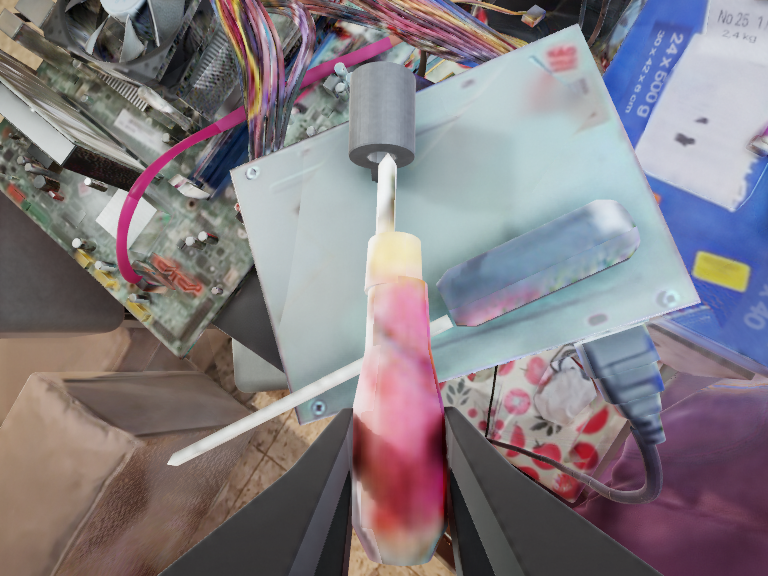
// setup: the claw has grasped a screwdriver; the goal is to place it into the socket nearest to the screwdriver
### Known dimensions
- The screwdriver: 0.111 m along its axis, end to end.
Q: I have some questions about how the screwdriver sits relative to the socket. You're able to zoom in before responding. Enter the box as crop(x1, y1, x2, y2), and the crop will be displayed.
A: crop(290, 80, 450, 240)
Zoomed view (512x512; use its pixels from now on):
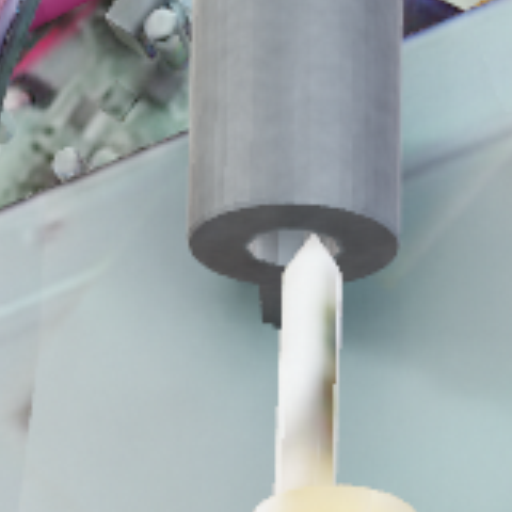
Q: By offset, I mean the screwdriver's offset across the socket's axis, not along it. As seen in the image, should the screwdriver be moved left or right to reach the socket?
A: Left
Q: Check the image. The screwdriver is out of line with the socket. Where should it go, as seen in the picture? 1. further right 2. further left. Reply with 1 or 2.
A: 2
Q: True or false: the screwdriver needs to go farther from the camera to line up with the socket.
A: True
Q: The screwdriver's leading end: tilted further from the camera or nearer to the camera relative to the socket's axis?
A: further
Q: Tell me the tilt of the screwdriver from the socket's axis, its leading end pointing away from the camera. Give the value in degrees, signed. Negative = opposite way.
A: 14
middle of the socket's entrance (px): (293, 248)
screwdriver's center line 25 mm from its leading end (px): (307, 461)
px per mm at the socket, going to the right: 9.6
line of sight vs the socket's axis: 68°
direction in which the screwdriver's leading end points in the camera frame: [0.03, -0.94, 0.34]
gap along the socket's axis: 2.1 mm
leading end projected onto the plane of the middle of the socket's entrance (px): (314, 211)
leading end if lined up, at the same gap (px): (293, 268)
